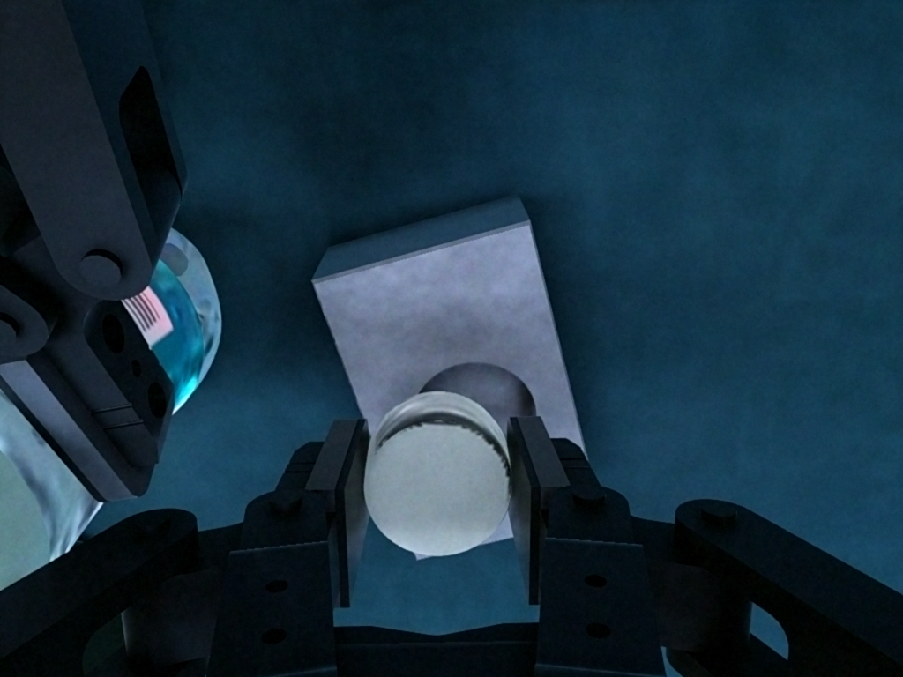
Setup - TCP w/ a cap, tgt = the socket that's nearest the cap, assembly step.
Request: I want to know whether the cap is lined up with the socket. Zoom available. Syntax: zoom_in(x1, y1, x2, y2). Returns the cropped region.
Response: zoom_in(270, 210, 580, 520)
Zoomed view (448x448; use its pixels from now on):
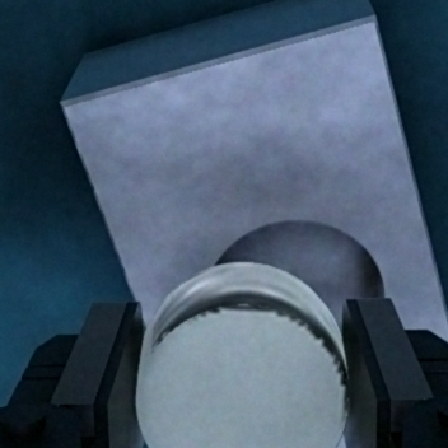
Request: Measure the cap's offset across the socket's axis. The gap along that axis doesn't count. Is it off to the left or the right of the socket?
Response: left
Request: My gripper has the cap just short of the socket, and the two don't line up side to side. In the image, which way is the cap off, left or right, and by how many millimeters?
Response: Left, 9.3 mm
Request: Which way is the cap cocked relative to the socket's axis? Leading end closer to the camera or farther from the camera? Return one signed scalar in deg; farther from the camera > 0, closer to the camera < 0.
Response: 10
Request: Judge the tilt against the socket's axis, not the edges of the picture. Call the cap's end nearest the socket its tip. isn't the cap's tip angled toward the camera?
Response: no
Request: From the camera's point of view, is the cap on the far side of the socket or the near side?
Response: The near side
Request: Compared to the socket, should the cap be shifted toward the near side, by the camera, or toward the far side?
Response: Toward the far side, 8.0 mm.
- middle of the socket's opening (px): (295, 301)
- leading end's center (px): (242, 353)
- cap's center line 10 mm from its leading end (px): (242, 379)
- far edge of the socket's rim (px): (297, 377)
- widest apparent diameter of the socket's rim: 180 px
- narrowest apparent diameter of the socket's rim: 157 px
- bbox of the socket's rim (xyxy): [205, 220, 384, 377]
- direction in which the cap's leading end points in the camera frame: [-0.02, -0.23, 0.97]
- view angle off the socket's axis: 29°
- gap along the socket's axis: 29.9 mm
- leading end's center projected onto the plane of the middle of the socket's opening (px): (242, 265)
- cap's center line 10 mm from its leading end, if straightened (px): (242, 389)
